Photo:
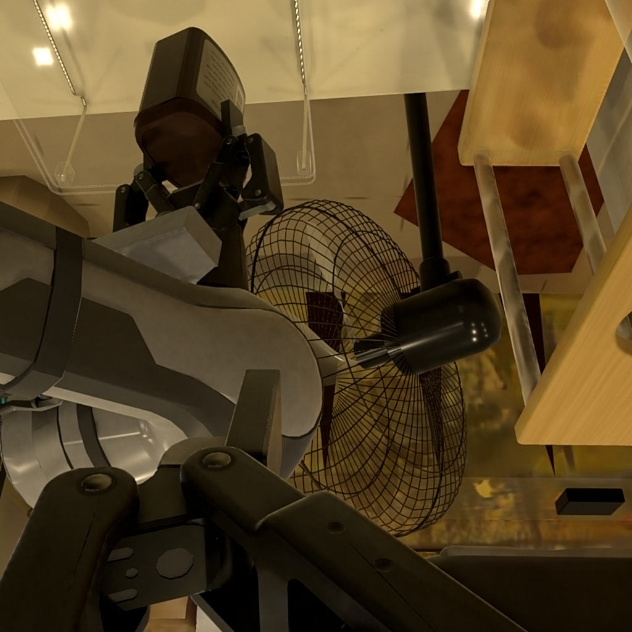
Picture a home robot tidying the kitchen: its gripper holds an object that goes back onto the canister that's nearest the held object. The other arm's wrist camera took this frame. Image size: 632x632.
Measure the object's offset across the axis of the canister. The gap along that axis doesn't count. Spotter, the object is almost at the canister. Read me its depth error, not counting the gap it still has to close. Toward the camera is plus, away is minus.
+19.9 mm
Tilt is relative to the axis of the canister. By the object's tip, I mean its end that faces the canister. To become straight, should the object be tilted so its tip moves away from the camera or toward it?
It should be tilted so its tip moves away from the camera.
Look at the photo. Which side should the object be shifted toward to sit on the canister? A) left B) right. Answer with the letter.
A
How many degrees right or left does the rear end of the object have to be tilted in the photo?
5° left.
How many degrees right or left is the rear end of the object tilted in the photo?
5° right.
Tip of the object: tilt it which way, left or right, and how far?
5° to the right
